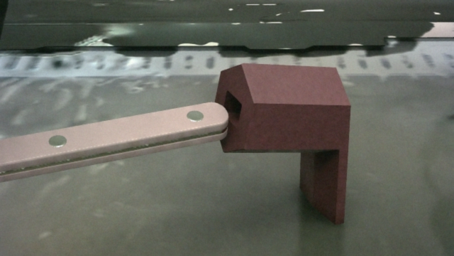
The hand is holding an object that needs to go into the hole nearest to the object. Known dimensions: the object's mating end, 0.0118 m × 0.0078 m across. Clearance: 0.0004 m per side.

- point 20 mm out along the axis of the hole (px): [176, 107]
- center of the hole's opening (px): [232, 108]
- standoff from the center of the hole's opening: 1.3 mm
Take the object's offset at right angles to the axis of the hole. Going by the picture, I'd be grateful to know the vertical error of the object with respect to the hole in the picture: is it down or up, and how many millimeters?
Down, 3.4 mm
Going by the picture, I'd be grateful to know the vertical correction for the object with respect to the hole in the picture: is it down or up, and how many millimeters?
Up, 3.4 mm
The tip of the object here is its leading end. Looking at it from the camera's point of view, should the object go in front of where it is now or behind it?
front
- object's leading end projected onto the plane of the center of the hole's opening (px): [230, 119]
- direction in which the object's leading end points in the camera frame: [0.93, -0.17, 0.33]
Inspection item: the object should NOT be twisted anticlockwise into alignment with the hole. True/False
False
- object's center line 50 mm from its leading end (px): [79, 145]
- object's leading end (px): [226, 119]
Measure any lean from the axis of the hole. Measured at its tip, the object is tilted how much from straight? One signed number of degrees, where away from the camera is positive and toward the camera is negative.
-6°
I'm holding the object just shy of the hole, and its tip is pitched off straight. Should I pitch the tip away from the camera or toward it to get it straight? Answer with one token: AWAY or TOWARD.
AWAY
